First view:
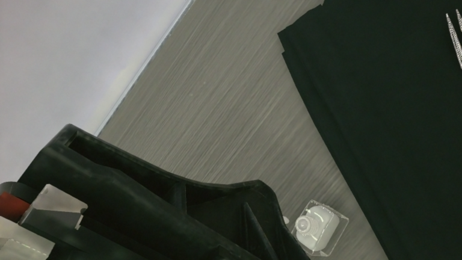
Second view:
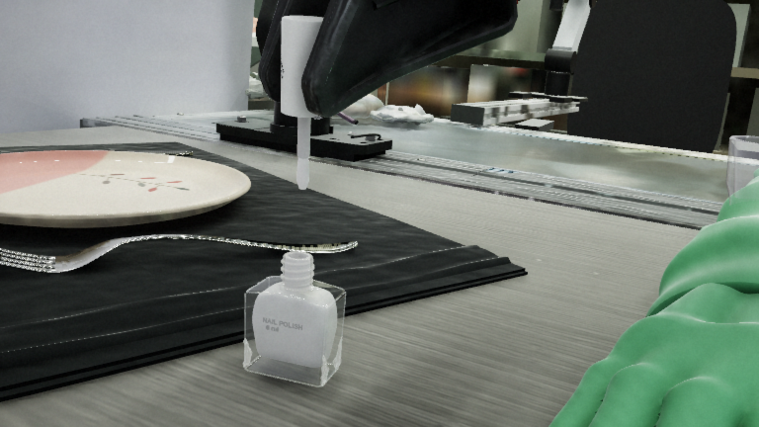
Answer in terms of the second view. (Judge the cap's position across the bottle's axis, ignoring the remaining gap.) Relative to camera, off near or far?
Far
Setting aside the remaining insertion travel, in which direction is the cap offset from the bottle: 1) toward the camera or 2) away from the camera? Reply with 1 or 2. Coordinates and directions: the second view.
2
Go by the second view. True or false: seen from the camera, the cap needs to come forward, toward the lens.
True
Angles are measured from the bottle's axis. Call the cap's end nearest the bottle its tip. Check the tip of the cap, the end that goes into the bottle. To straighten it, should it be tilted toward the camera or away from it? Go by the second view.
Toward the camera
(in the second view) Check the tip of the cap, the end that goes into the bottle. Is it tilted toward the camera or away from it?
Away from it
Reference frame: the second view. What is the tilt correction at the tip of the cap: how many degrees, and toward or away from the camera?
8° toward the camera
